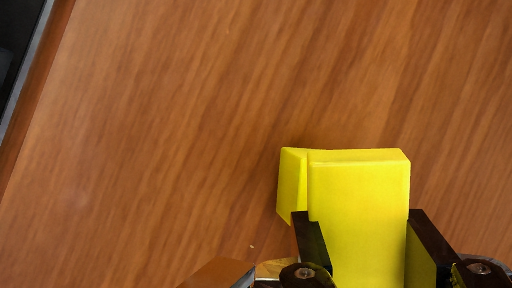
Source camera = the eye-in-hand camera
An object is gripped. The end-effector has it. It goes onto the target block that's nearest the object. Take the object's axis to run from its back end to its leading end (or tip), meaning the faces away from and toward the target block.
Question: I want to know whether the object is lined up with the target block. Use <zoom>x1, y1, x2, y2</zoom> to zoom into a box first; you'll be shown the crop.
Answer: <zoom>180, 38, 430, 288</zoom>
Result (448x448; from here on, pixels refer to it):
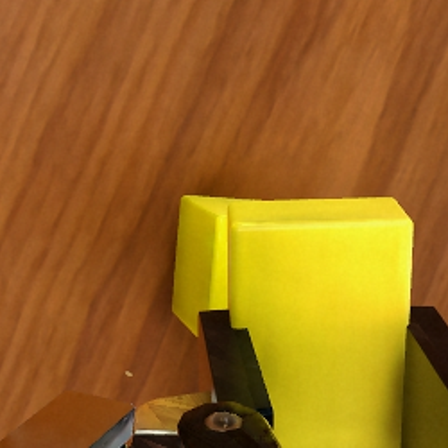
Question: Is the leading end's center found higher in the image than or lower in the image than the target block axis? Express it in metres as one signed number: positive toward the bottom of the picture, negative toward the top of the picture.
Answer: 0.0049
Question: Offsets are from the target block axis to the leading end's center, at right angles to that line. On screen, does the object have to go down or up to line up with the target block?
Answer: Up
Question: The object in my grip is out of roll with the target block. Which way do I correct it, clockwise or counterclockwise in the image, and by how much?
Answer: Clockwise, by 7.6°.
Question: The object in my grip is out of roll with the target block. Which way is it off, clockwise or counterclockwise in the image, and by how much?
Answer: Counterclockwise, by 7.6°.
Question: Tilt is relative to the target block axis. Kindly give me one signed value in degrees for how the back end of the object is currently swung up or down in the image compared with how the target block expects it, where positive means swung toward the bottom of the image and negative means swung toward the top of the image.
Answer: +5.7°
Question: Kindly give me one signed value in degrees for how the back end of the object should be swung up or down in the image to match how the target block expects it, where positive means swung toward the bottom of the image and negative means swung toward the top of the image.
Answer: -5.7°
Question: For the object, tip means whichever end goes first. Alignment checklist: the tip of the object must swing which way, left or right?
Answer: left
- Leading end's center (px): (308, 361)
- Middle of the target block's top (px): (275, 285)
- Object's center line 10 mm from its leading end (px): (318, 386)
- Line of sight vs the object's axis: 25.8°
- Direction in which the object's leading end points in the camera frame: [-0.01, -0.24, 0.97]
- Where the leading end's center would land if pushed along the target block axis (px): (244, 309)
